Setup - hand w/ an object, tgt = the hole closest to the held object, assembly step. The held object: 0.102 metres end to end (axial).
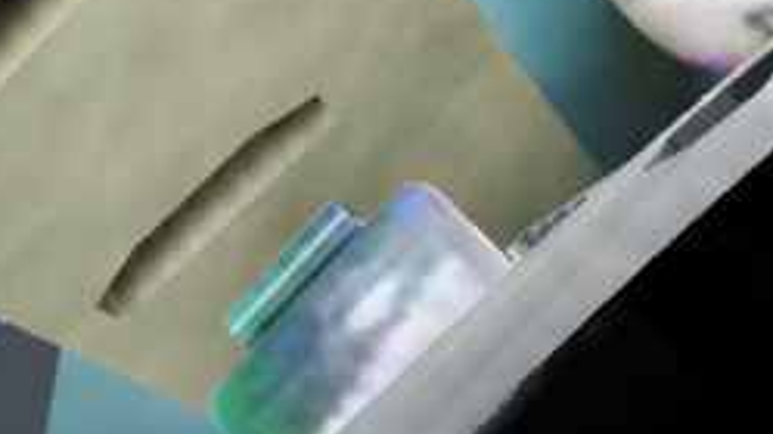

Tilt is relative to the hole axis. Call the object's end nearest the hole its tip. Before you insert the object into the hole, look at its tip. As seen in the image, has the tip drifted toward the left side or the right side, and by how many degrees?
The left side, 7 degrees

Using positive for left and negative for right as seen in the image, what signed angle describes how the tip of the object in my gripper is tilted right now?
7°

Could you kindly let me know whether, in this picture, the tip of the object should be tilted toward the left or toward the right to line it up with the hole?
The tip should be tilted toward the right.

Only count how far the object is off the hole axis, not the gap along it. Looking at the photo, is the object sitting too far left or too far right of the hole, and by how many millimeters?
Too far right, 6 mm

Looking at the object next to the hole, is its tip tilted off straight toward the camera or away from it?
Its tip is tilted off toward the camera.

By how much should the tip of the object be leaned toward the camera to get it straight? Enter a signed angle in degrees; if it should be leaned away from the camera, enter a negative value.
-3°

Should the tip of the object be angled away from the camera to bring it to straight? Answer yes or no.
yes
